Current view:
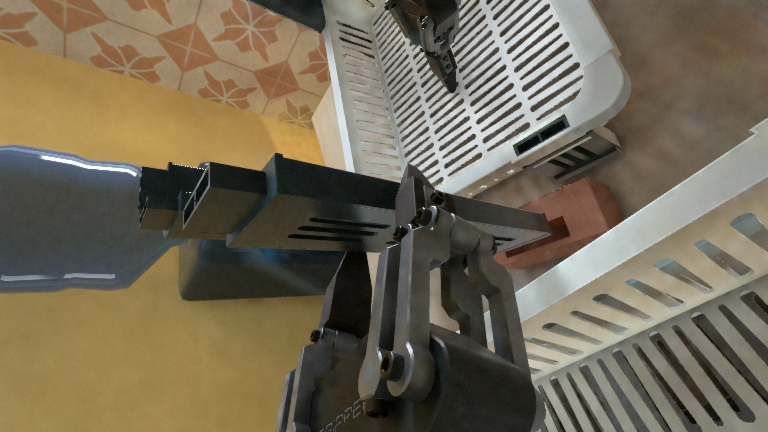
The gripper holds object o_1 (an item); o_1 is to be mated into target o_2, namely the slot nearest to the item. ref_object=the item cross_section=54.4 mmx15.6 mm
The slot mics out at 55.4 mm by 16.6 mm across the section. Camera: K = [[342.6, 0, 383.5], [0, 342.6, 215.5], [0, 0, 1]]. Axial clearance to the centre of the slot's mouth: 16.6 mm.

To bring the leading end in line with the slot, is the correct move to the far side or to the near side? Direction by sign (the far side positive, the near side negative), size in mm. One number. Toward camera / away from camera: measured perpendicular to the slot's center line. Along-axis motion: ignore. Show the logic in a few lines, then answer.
Leading end at x=526, y=238, slot at x=533, y=238
Gap along the axis ≈ 16.6 mm
Pushed straight in, it lands at x=536, y=239
Its miss has a component of 3.4 px to the near side
Scale that way ≈ 1.2 px/mm
Offset = 3.4 / 1.2 = 2.8 mm
So: 2.8

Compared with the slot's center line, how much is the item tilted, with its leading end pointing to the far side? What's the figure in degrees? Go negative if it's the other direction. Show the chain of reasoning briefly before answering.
If it were straight, the item would be seen about 29° from end-on
It's seen about 28° from end-on
Its rear end leans 29 - 28 = 1° to the near side, so its leading end points to the far side
So: 1

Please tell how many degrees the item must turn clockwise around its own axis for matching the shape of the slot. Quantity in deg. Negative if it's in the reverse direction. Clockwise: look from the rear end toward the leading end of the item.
0

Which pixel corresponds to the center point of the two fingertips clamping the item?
x=381, y=203

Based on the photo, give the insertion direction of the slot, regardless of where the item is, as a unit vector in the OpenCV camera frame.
[0.77, 0.11, 0.62]

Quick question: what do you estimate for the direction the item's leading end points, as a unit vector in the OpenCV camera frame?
[0.77, 0.10, 0.63]

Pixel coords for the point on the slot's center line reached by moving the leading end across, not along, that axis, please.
x=522, y=236

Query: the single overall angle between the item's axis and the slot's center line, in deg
1
